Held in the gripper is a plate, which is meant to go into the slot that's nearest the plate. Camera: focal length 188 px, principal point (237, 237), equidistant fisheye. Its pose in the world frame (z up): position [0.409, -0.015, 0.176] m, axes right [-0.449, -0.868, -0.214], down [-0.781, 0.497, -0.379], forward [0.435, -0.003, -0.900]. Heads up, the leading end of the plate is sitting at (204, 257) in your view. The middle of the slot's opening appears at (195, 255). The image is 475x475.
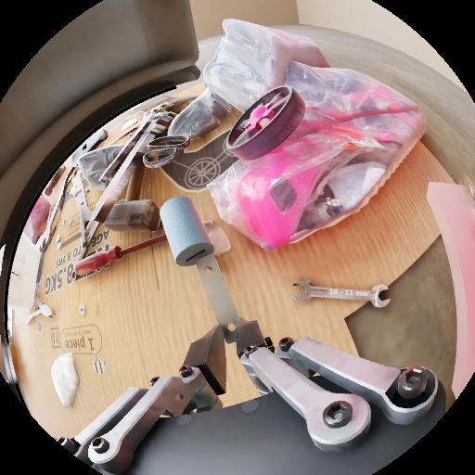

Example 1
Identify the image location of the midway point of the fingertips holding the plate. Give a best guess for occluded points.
(230, 323)

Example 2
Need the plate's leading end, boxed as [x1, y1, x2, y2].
[194, 253, 213, 261]

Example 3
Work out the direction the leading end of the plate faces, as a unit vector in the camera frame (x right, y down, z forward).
[-0.38, -0.85, 0.36]

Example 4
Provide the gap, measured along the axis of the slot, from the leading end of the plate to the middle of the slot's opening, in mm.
3.5

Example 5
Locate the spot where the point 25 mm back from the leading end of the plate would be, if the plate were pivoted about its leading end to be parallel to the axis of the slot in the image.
(217, 285)

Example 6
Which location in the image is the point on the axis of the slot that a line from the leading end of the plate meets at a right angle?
(196, 259)

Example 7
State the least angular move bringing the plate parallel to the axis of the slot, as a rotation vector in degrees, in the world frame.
[0, 5, 5]

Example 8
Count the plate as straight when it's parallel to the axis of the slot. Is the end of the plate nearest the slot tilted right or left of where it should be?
right

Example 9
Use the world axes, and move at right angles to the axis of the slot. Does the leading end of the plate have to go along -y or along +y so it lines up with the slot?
+y

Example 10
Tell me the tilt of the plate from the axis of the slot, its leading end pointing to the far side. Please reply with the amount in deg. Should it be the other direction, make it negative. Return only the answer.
-6

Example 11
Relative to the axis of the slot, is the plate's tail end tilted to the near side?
No

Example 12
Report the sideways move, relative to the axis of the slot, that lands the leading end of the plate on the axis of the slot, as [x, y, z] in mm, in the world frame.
[0.0, 5.1, 3.3]
